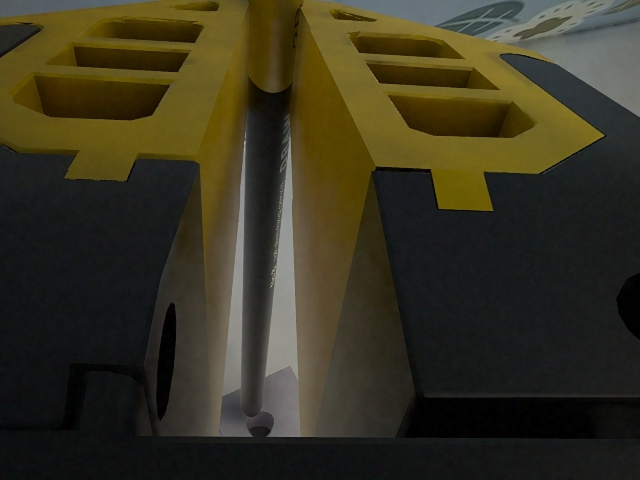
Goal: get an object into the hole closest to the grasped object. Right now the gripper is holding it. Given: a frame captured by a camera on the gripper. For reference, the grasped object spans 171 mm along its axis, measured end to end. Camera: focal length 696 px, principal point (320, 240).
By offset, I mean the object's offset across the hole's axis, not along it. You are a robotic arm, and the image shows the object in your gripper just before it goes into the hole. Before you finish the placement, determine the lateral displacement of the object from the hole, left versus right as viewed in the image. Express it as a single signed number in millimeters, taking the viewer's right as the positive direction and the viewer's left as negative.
-3.1 mm
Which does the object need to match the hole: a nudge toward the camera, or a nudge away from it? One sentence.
It needs a nudge toward the camera.
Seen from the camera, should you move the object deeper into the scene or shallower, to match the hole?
Shallower
